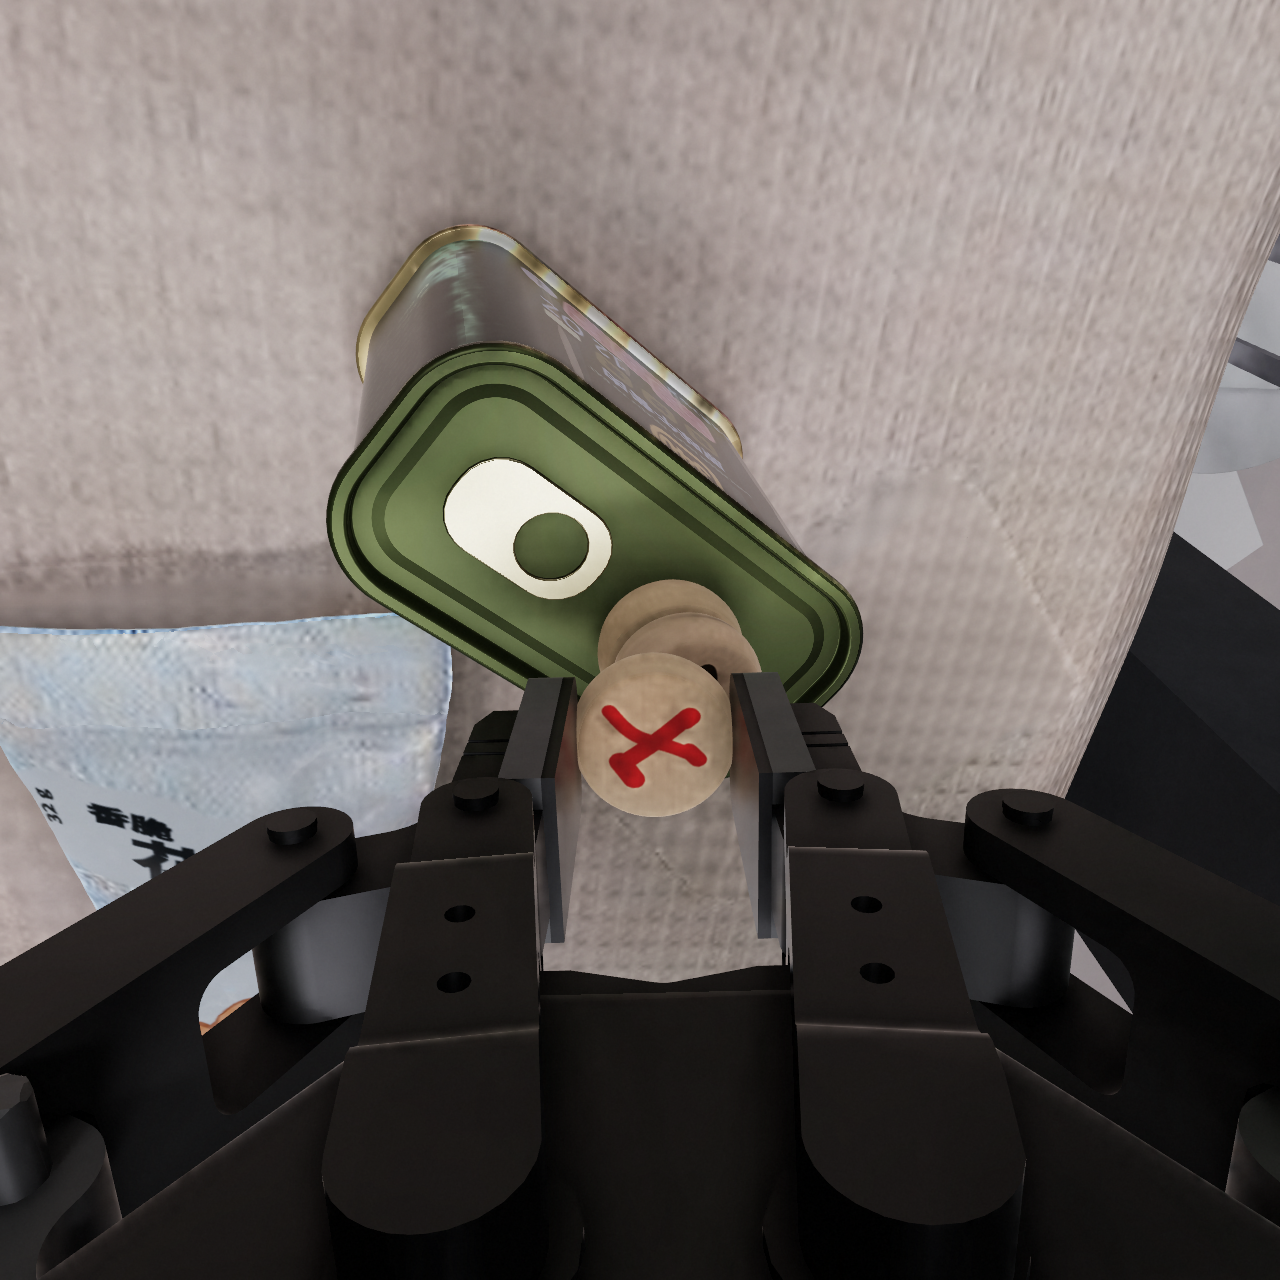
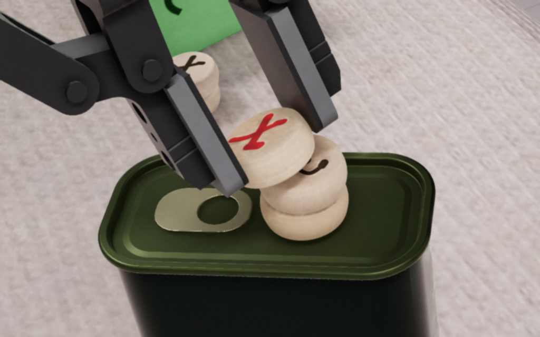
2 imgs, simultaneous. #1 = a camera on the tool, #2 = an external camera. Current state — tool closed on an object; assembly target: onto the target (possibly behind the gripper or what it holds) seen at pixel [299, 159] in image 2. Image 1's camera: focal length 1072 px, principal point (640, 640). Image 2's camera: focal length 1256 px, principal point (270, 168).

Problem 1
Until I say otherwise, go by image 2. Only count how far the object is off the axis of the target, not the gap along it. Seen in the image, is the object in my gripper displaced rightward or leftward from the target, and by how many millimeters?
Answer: Leftward, 6.2 mm
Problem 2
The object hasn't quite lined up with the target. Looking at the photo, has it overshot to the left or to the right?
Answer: It has overshot to the left.
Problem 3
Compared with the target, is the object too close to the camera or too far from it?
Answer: Too close
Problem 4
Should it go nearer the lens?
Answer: No
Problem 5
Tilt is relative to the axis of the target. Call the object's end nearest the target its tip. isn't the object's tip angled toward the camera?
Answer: yes
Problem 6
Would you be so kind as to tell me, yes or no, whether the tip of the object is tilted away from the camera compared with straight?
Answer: No
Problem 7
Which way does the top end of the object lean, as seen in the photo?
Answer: Left
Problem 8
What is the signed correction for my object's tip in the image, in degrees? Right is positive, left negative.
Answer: -15°
